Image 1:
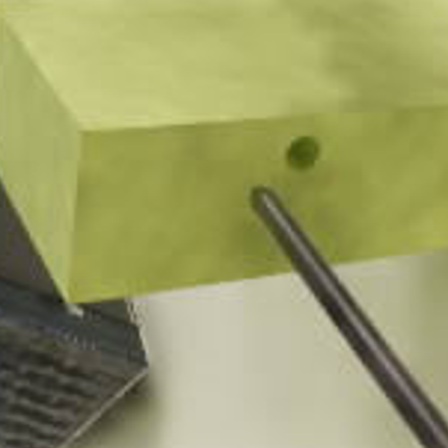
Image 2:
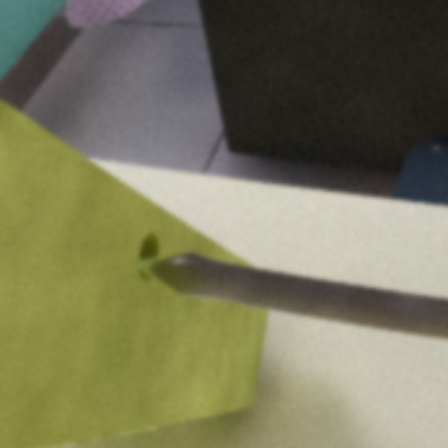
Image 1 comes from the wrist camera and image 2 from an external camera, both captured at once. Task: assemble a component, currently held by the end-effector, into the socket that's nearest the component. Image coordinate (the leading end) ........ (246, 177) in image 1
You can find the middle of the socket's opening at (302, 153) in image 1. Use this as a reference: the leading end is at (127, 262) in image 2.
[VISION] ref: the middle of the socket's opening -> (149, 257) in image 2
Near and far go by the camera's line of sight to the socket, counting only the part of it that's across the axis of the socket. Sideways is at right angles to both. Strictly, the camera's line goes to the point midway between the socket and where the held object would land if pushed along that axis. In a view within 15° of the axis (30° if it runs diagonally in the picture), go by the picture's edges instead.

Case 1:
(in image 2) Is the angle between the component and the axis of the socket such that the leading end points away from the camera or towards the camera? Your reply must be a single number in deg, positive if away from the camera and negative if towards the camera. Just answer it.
4
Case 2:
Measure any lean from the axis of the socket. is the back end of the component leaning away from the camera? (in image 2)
no
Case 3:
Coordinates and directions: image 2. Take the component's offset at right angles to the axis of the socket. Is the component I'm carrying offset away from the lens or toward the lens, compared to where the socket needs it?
It's offset toward the lens.
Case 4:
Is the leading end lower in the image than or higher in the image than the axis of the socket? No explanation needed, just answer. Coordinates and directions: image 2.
Lower
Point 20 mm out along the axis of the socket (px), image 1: (374, 222)
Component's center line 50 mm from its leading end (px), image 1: (420, 414)
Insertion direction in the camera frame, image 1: [-0.47, -0.43, 0.77]
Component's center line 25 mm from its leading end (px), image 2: (369, 307)
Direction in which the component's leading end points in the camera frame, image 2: [-0.94, -0.11, 0.34]
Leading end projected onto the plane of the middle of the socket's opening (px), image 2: (110, 259)
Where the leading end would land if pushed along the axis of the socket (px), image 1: (240, 170)
